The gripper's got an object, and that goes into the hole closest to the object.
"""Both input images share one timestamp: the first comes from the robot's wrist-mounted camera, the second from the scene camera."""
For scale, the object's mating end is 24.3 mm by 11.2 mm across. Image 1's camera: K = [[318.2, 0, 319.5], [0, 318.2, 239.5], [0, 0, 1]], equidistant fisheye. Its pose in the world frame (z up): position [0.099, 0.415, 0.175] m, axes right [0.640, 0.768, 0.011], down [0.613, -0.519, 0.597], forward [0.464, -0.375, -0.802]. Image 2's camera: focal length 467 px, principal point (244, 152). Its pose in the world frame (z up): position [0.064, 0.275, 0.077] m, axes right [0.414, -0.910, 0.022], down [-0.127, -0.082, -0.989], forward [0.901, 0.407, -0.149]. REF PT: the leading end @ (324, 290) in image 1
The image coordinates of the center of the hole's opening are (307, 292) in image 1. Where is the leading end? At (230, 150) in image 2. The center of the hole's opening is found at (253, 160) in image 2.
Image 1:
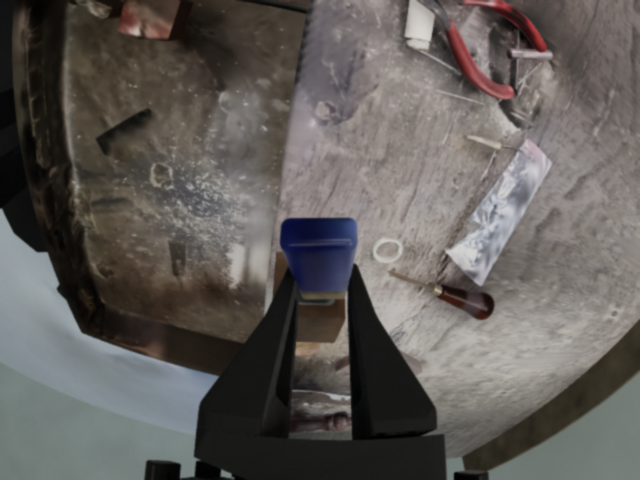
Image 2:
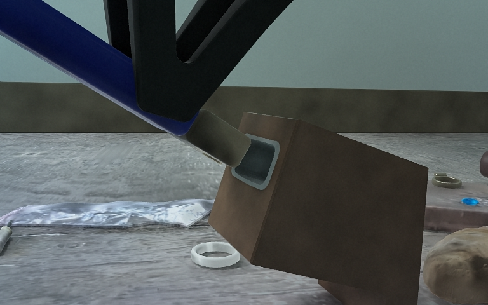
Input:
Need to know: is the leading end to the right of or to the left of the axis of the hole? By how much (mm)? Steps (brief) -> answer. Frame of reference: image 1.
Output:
Leading end at (324, 290), hole at (307, 292)
Gap along the axis ≈ 4.9 mm
Pushed straight in, it lands at (323, 293)
Its miss has a component of 15.5 px to the right
Scale that way ≈ 1.82 px/mm
Offset = 15.5 / 1.82 = 8.5 mm
Answer: Right, 8.5 mm

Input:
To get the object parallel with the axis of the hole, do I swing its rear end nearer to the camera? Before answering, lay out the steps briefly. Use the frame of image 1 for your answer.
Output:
If it were straight, the object would be seen about 26° from end-on
It's seen about 13° from end-on
Its rear end leans 26 - 13 = 13° nearer to the camera, so its leading end points further from the camera
Answer: No

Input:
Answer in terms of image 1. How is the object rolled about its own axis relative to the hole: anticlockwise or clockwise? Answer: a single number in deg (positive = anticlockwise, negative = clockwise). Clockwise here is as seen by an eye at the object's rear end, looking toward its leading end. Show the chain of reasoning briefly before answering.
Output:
Across its leading end, its midline runs from (302, 290) to (345, 289)
Matched to the hole, that would run from (302, 289) to (345, 290)
So it's rolled about 1° anticlockwise
Answer: 1

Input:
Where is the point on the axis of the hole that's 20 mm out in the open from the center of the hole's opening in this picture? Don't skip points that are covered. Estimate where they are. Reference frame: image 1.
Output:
(309, 275)

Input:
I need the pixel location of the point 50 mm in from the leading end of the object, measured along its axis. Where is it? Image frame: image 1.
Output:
(323, 260)

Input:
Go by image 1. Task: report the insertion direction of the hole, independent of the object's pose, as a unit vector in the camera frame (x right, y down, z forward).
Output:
[-0.09, 0.57, 0.82]

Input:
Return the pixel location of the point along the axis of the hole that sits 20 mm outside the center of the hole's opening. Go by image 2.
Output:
(192, 140)

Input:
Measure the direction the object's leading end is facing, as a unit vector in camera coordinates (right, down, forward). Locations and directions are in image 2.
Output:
[0.75, 0.47, 0.47]

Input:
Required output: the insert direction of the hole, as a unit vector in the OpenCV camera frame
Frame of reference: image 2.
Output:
[0.88, 0.28, 0.38]

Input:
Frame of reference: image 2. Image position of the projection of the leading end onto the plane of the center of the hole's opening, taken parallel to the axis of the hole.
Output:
(243, 154)
